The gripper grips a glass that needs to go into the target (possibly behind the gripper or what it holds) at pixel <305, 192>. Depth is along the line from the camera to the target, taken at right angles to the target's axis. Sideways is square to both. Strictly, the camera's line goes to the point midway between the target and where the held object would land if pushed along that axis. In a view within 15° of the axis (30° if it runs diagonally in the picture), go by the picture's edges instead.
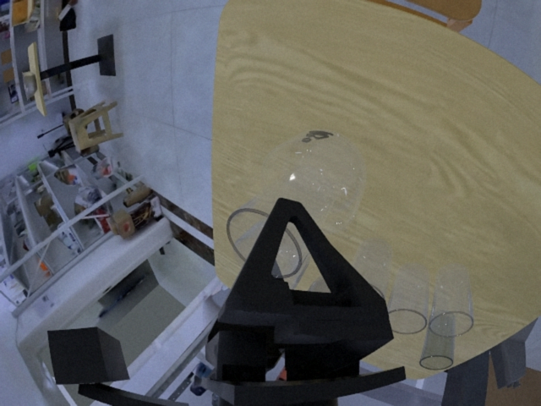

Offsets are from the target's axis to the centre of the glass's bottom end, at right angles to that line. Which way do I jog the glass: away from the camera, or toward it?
away

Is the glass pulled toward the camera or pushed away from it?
pulled

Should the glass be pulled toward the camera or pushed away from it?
pushed
